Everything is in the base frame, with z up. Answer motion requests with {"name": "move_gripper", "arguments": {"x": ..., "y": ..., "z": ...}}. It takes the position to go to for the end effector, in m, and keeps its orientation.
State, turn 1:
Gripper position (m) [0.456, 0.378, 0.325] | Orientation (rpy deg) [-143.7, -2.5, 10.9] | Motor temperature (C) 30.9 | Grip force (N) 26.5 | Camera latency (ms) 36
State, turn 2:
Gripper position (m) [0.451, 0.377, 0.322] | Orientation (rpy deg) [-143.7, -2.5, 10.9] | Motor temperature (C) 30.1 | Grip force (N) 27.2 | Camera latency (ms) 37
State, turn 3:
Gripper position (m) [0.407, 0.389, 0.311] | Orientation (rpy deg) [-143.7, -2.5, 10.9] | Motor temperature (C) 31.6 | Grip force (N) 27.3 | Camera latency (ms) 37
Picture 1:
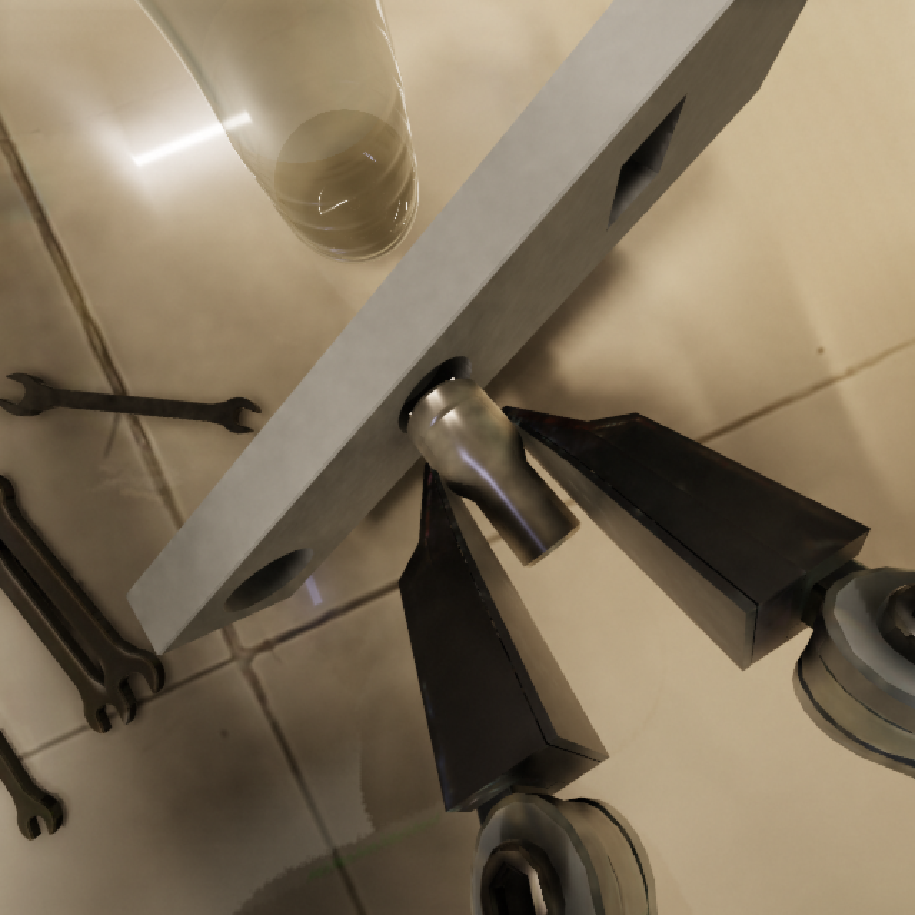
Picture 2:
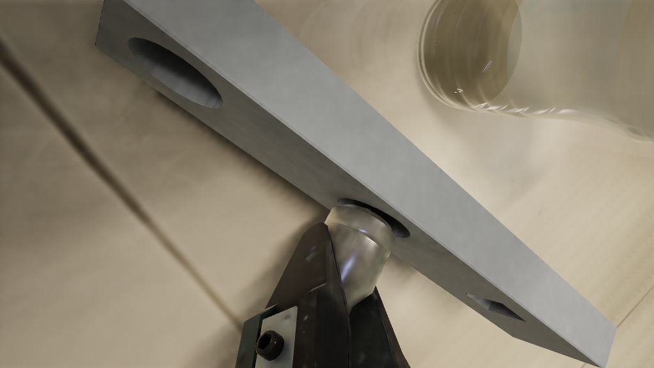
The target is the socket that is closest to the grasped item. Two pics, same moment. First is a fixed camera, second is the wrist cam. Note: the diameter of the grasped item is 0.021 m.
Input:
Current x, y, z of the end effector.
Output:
[0.407, 0.389, 0.311]
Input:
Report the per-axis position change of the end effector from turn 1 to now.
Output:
[-0.049, 0.011, -0.014]
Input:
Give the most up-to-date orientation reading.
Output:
[-143.7, -2.5, 10.9]
